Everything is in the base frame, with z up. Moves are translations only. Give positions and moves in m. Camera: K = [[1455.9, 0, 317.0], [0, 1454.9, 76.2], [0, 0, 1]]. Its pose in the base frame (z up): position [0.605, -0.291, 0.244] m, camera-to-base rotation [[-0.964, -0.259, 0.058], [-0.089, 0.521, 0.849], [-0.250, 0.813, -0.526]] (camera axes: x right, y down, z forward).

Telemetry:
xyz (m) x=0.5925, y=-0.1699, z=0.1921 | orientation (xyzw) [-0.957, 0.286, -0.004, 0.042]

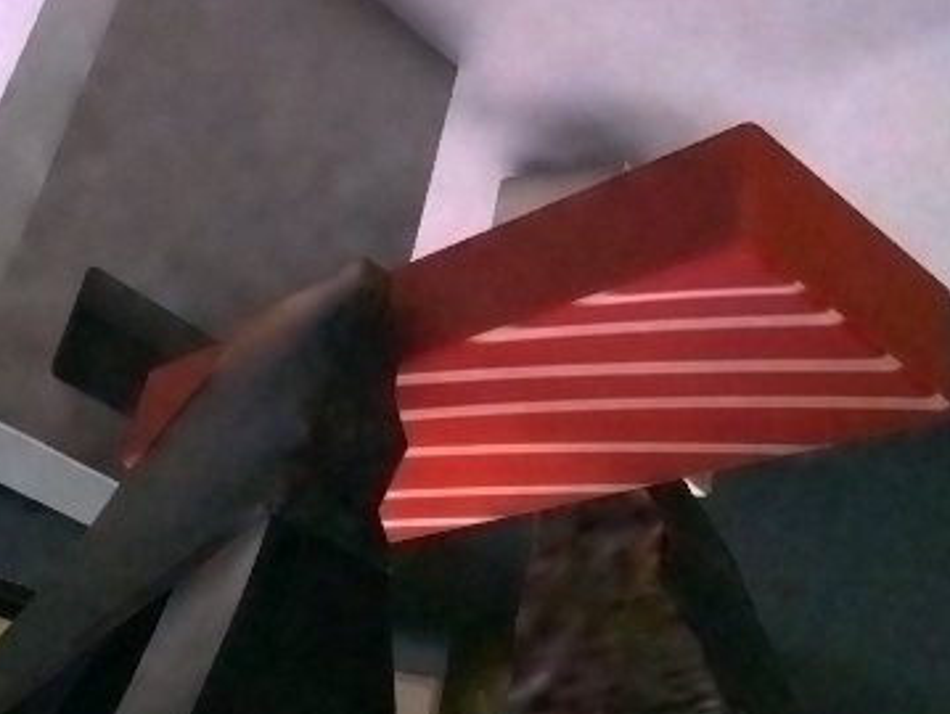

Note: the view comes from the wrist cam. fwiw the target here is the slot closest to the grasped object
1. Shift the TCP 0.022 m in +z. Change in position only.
x=0.0000, y=0.0000, z=0.0220

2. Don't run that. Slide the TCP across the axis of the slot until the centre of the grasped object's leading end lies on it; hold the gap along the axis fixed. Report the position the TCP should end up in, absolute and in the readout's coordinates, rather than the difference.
x=0.5984, y=-0.1748, z=0.1844

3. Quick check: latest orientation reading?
[-0.957, 0.286, -0.004, 0.042]
